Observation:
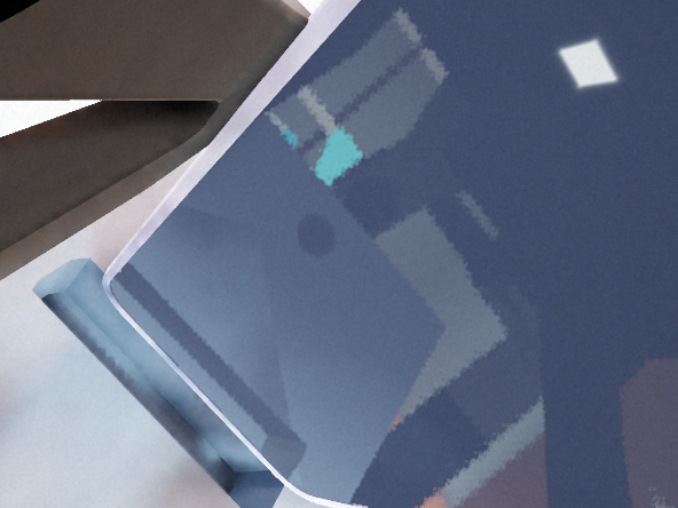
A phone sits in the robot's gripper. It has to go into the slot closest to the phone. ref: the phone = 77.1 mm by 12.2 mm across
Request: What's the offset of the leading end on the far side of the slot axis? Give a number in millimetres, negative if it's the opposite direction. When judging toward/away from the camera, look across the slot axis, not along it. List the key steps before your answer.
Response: Leading end at (214, 380), slot at (172, 389)
Gap along the axis ≈ 1.7 mm
Pushed straight in, it lands at (211, 381)
Its miss has a component of 40.5 px away from the camera
Scale that way ≈ 3.78 px/mm
Offset = 40.5 / 3.78 = 10.7 mm
So: 10.7
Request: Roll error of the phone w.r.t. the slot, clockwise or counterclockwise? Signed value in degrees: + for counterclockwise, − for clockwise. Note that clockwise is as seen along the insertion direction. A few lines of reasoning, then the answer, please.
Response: Across its leading end, its midline runs from (125, 285) to (297, 468)
Matched to the slot, that would run from (127, 283) to (295, 469)
So it's rolled about 1° counterclockwise
So: 1
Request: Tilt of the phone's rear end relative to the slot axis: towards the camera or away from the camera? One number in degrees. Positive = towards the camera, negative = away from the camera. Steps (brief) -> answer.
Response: Leading end at (214, 380)
50 mm back along its center line: (332, 359)
If it were straight, that would be at (344, 332)
The difference has a component of 19.5 px towards the camera
At about 4.03 px/mm, that's 19.5 / 4.03 = 4.8 mm
Its rear end leans asin(4.8 / 50) = 6° that way, so its leading end points away from the camera
So: 6
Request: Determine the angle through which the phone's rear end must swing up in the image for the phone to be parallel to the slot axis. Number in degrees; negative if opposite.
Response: 4
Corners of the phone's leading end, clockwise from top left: (106, 300), (143, 271), (308, 449), (285, 488)
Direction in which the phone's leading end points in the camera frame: [-0.57, 0.33, 0.75]
